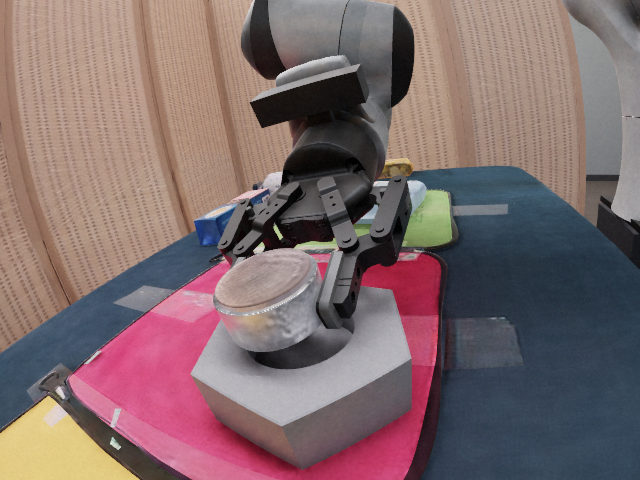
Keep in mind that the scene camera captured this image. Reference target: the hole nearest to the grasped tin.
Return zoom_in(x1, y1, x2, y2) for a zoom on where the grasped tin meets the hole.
zoom_in(160, 190, 380, 410)
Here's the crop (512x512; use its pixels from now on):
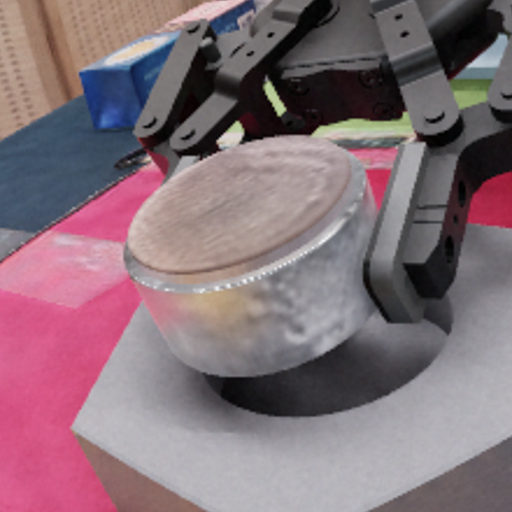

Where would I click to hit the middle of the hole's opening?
[324, 328]

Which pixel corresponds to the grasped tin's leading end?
[276, 290]

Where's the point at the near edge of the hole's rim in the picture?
[351, 409]

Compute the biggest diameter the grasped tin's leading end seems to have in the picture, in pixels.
241

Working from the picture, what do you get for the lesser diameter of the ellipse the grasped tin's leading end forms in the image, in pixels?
140

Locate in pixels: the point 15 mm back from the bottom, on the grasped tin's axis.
[255, 241]

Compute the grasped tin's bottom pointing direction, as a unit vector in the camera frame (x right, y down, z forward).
[0.27, 0.87, 0.41]

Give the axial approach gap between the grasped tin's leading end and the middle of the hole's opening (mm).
11.7

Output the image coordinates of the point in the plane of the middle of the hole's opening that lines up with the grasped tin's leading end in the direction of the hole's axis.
[288, 329]

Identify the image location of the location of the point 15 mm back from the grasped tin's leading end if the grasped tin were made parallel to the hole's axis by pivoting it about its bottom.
[261, 237]

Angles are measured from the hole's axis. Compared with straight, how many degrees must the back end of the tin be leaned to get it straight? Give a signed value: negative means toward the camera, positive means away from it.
+4°

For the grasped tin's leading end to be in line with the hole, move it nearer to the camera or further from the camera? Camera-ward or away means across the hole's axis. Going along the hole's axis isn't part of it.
Nearer

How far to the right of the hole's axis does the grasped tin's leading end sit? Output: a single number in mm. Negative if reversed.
-8.6

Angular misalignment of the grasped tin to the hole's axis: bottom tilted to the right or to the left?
Right
